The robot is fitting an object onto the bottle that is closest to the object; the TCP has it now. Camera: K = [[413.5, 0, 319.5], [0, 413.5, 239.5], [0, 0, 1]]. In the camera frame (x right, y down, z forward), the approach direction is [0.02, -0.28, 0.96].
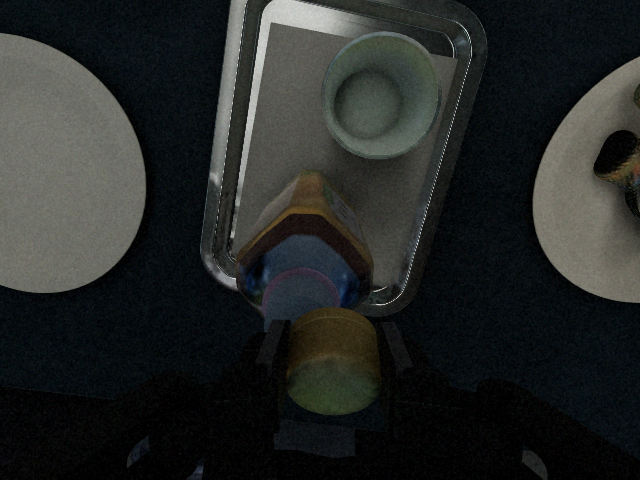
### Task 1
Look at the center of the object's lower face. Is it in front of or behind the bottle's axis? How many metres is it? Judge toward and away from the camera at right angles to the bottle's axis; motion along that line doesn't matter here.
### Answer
0.0010 m in front
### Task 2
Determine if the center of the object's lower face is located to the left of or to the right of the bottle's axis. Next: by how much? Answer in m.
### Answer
0.0129 m right
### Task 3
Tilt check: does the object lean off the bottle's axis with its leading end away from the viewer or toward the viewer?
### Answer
toward
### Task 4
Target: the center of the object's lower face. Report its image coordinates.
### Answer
[332, 339]
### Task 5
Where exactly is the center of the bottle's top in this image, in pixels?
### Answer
[298, 327]
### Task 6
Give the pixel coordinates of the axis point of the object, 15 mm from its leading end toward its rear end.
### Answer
[332, 372]
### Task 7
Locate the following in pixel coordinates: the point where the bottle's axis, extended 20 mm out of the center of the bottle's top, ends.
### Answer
[295, 356]
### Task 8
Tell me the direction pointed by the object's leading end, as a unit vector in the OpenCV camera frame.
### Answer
[0.02, -0.55, 0.84]
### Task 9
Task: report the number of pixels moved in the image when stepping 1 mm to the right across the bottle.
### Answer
2.6
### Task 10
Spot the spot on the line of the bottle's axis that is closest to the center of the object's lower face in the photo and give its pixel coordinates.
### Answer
[297, 339]
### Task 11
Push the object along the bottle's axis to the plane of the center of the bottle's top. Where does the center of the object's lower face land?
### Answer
[332, 327]
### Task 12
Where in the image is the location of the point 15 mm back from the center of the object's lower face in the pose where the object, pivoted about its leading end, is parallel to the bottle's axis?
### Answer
[333, 362]
